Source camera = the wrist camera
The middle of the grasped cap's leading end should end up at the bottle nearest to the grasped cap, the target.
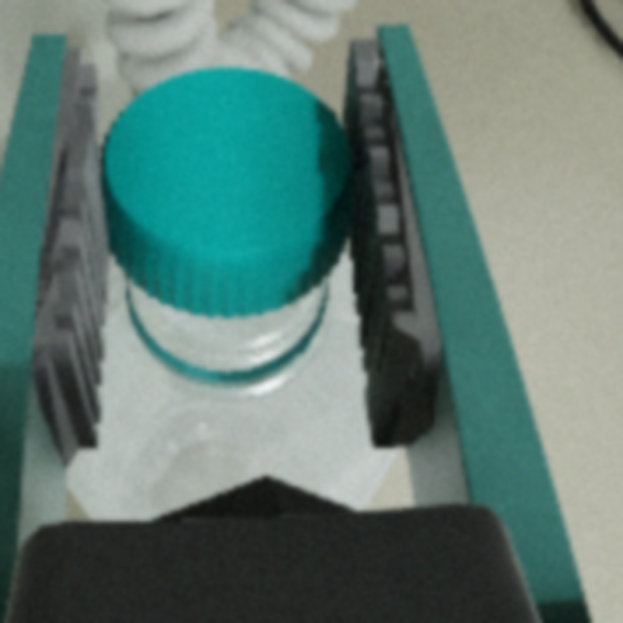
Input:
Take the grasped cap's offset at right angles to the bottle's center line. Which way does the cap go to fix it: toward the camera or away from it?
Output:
Toward the camera, 1.8 mm.
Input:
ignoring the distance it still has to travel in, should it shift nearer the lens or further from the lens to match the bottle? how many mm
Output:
nearer the lens, 1.8 mm
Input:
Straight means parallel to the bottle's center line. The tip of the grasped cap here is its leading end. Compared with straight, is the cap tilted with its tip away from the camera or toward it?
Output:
It's tilted with its tip toward the camera.
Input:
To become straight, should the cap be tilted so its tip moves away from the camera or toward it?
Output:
It should be tilted so its tip moves away from the camera.
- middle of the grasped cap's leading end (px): (227, 213)
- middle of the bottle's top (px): (227, 255)
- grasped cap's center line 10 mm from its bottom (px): (227, 163)
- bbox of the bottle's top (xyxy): [125, 163, 329, 353]
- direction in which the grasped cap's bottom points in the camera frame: [-0.01, 0.72, 0.70]
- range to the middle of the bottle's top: 14.0 cm
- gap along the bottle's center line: 10.2 mm
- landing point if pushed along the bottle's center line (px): (226, 243)
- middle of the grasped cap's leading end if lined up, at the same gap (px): (228, 226)
